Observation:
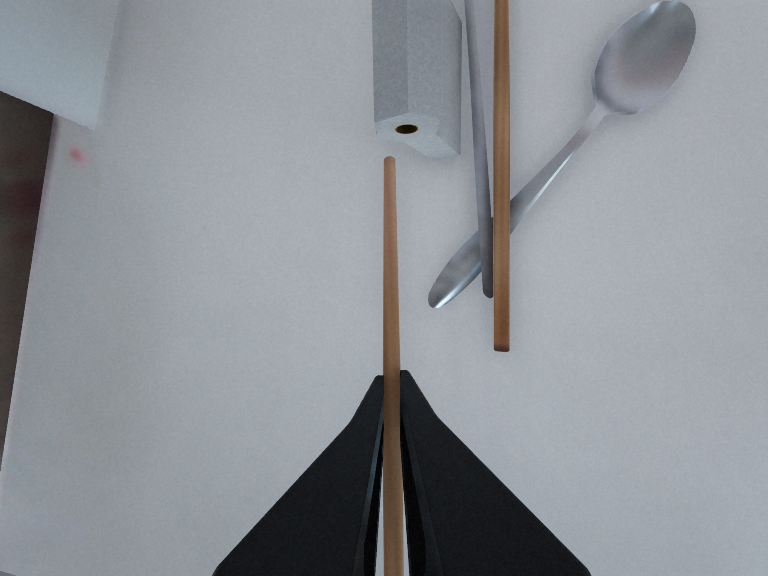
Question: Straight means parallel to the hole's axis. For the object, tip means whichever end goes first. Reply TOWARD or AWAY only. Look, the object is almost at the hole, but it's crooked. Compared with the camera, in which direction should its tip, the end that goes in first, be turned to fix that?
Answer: TOWARD

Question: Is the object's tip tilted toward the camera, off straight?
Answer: No.

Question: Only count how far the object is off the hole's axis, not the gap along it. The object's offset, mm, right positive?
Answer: -6.8 mm

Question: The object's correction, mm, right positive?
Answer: 6.8 mm

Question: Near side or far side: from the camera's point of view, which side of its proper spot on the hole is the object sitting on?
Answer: Near side

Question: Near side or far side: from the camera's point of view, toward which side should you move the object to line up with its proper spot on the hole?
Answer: Far side
